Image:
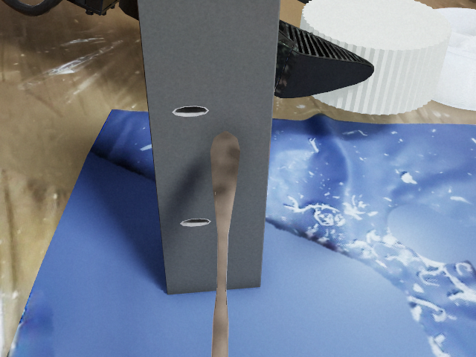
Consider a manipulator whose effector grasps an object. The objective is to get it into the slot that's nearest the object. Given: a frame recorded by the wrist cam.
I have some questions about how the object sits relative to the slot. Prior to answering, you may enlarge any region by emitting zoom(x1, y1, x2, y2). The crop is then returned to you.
zoom(140, 80, 280, 220)
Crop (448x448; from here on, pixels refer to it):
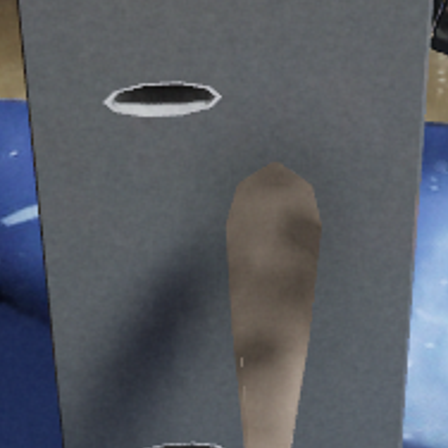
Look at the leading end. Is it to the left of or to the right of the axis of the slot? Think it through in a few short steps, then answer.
Leading end at (275, 164), slot at (162, 99)
Gap along the axis ≈ 10.6 mm
Pushed straight in, it lands at (265, 108)
Its miss has a component of 100.2 px to the right
Scale that way ≈ 9.33 px/mm
Offset = 100.2 / 9.33 = 10.7 mm
Final answer: right
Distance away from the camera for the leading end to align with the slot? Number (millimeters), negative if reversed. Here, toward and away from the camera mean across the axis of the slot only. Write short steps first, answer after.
Leading end at (275, 164), slot at (162, 99)
Gap along the axis ≈ 10.6 mm
Pushed straight in, it lands at (265, 108)
Its miss has a component of 22.7 px further from the camera
Scale that way ≈ 7.88 px/mm
Offset = 22.7 / 7.88 = 2.9 mm
Final answer: -2.9
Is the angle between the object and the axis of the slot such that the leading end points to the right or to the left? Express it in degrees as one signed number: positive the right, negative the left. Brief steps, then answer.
Leading end at (275, 164)
30 mm back along its center line: (270, 386)
If it were straight, that would be at (309, 354)
The difference has a component of 42.5 px to the left
At about 11.01 px/mm, that's 42.5 / 11.01 = 3.9 mm
Its tail end leans asin(3.9 / 30) = 7° that way, so its leading end points to the right
Final answer: 7
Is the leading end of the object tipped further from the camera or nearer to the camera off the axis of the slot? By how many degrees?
nearer, 7 deg
